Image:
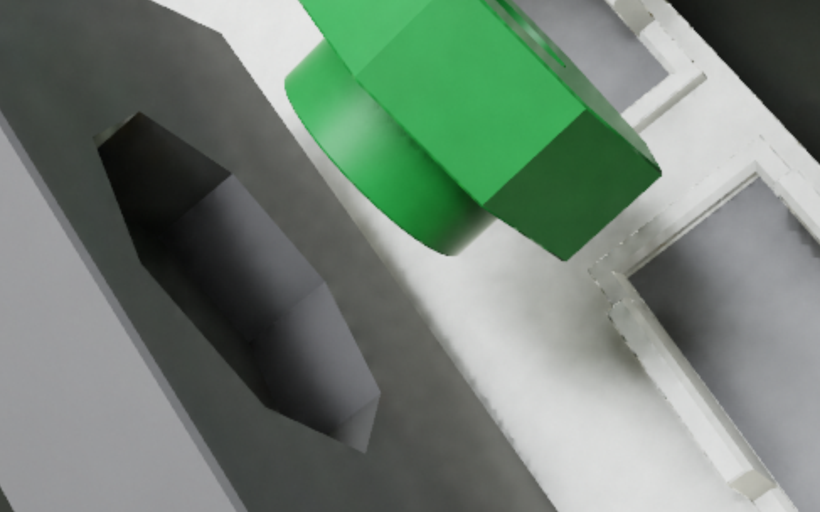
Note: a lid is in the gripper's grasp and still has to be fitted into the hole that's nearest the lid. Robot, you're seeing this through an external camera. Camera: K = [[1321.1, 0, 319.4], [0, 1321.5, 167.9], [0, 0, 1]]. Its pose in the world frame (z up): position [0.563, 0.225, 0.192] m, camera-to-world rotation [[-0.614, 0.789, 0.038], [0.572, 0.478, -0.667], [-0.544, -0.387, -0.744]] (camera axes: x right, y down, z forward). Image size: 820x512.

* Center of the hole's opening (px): (246, 273)
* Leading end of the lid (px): (372, 165)
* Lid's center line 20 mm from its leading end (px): (500, 40)
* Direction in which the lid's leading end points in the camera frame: [-0.69, 0.68, 0.23]
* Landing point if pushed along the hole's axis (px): (243, 271)
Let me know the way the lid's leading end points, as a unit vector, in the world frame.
[0.97, -0.23, -0.06]
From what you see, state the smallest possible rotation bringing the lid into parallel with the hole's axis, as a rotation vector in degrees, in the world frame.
[-1, -3, -3]
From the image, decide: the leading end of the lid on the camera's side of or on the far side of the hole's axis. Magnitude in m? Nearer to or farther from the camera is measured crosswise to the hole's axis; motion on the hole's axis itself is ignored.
Camera's side, 0.0004 m
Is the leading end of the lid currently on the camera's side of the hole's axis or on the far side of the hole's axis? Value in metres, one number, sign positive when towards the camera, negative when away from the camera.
0.0004
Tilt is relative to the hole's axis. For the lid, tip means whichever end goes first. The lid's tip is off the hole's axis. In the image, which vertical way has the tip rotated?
Down
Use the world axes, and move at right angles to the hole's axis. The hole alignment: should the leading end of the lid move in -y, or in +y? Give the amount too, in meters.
+y, 0.0001 m
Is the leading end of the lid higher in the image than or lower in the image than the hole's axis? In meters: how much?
Higher, 0.0005 m
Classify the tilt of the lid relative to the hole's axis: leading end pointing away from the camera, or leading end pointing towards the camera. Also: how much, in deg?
Away, 1 degree
